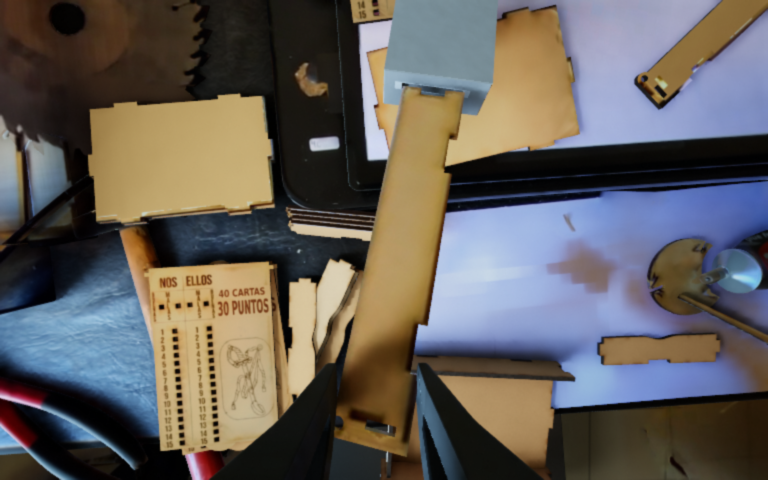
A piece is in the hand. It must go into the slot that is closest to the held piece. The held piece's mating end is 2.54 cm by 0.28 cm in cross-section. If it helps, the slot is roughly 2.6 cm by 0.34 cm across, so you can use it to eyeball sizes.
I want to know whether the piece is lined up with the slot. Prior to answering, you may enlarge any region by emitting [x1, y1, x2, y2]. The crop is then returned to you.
[260, 60, 550, 350]
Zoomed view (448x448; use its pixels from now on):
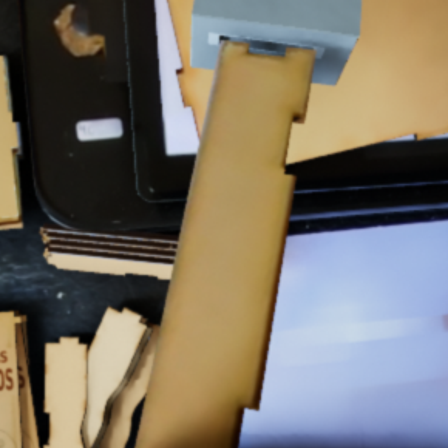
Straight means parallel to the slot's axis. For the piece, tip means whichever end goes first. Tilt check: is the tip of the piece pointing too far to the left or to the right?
right
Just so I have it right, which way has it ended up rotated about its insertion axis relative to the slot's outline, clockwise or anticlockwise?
Anticlockwise
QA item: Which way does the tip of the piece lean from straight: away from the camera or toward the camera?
The tip leans 1.7° toward the camera.
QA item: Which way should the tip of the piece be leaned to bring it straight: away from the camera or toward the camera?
The tip should be leaned 1.7° away from the camera.
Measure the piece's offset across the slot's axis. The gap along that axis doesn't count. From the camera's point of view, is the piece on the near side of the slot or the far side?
The near side.
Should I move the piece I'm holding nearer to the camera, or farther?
I should move it farther.
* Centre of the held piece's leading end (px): [267, 48]
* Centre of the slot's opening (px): [265, 45]
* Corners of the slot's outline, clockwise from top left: [219, 35], [314, 47], [310, 56], [218, 44]
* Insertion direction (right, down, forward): [0.14, -0.96, 0.25]
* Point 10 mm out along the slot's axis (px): [261, 76]
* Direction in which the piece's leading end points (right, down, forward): [0.19, -0.96, 0.22]
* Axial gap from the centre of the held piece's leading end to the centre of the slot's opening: 4 mm
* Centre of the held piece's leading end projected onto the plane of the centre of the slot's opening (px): [269, 36]
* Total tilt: 3.7°
